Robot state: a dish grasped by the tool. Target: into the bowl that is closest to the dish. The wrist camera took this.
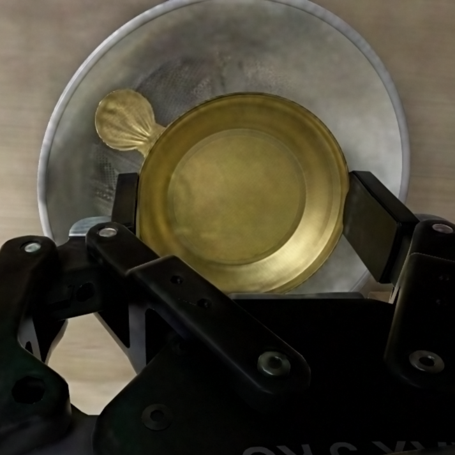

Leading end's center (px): (236, 199)
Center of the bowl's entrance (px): (228, 200)
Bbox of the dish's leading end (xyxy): [159, 120, 313, 271]
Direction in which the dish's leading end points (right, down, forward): [0.00, -0.29, 0.96]
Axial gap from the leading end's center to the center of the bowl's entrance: 5.7 mm
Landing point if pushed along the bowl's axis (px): (232, 195)
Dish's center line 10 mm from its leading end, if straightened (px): (243, 207)
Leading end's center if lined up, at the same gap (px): (232, 204)

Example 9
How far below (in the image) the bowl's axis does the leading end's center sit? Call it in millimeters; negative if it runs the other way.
-1.6

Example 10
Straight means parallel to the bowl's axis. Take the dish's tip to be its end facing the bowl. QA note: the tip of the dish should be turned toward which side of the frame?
Left

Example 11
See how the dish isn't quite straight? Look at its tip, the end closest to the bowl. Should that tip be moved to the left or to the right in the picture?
Left

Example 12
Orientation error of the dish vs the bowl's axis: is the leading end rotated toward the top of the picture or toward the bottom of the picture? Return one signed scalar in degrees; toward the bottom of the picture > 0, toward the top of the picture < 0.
4

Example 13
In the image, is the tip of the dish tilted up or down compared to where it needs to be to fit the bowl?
down
